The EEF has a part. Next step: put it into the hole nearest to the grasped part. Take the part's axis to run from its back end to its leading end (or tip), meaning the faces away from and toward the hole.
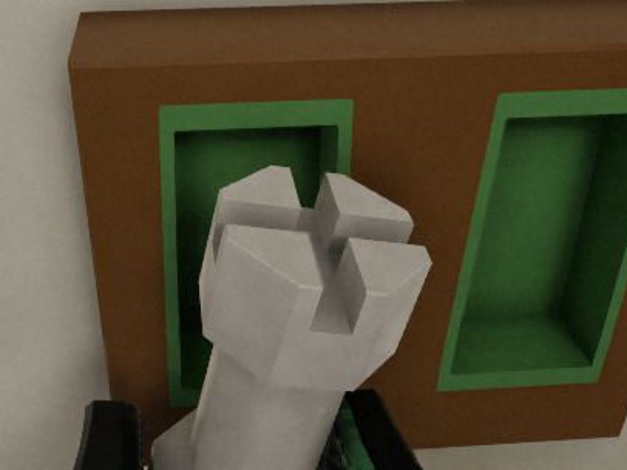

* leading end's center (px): (261, 318)
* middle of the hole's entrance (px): (255, 270)
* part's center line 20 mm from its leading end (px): (284, 453)
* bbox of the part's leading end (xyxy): [182, 160, 342, 442]
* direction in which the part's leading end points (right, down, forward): [-0.09, -0.53, 0.84]
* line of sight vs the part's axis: 43 degrees
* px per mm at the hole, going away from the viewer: 5.5
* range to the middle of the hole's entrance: 11.4 cm
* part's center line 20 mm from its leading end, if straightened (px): (279, 453)

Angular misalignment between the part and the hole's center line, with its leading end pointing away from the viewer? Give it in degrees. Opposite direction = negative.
0

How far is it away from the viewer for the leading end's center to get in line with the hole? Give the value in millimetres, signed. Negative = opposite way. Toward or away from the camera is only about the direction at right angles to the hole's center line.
4.8

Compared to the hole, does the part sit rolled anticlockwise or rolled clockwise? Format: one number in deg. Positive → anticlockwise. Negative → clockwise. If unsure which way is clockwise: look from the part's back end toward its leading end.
-12

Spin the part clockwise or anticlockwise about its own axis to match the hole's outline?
anticlockwise
